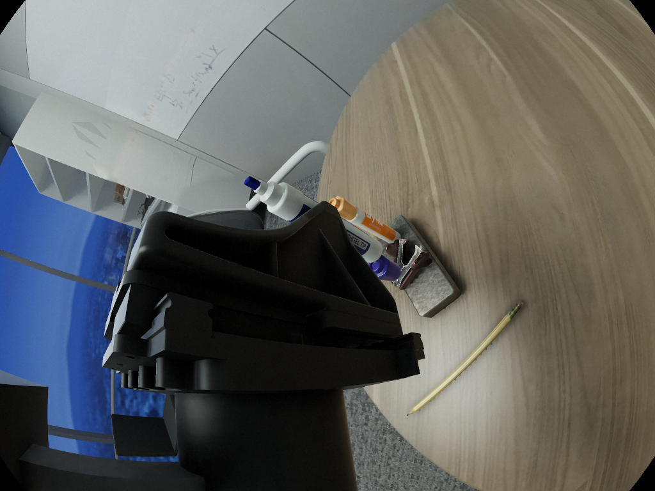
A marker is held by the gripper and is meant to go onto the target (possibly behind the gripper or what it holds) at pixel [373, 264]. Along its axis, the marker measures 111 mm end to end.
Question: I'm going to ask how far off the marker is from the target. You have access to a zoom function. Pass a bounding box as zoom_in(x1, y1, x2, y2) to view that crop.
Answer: zoom_in(310, 210, 410, 310)
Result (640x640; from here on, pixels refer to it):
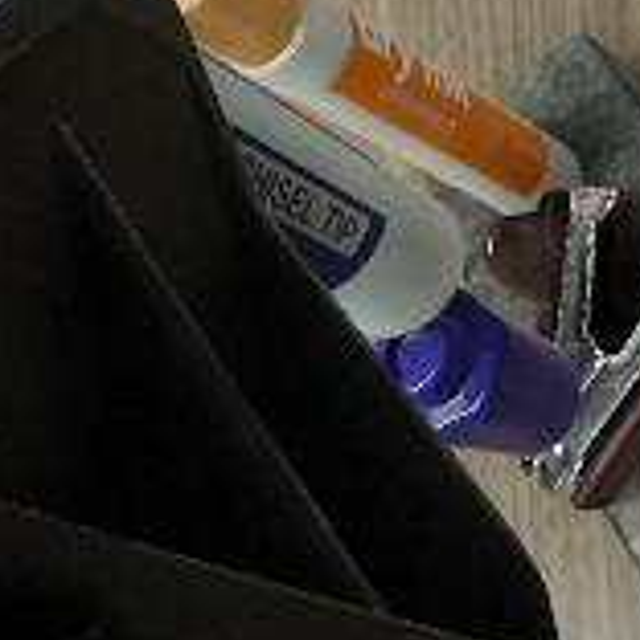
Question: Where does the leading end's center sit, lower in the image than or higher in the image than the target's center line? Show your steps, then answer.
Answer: Leading end at [401, 266], target at [407, 351]
Gap along the axis ≈ 3.6 mm
Pushed straight on, it lands at [418, 274]
Its miss has a component of 75.7 px up in the image
Scale that way ≈ 8.43 px/mm
Offset = 75.7 / 8.43 = 9.0 mm
Answer: higher
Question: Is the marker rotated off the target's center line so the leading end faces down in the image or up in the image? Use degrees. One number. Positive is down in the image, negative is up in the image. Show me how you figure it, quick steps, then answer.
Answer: Leading end at [401, 266]
20 mm back along its center line: [301, 208]
If it were straight, that would be at [297, 220]
The difference has a component of 12.0 px up in the image
At about 9.17 px/mm, that's 12.0 / 9.17 = 1.3 mm
Its rear end leans asin(1.3 / 20) = 4° that way, so its leading end points down in the image
Answer: +4
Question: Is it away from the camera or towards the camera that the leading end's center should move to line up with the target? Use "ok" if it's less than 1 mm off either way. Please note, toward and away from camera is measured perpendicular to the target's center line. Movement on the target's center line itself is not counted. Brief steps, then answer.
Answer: Leading end at [401, 266], target at [407, 351]
Gap along the axis ≈ 3.6 mm
Pushed straight on, it lands at [418, 274]
Its miss has a component of 20.3 px away from the camera
Scale that way ≈ 6.72 px/mm
Offset = 20.3 / 6.72 = 3.0 mm
Answer: towards
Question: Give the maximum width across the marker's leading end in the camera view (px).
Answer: 149
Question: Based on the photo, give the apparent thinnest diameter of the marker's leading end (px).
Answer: 116
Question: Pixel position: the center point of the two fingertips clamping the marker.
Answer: [38, 25]
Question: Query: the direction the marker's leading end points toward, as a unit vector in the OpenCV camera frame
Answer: [0.66, 0.33, 0.67]
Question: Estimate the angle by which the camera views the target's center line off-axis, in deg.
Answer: 37
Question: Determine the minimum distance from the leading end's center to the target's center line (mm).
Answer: 9.5
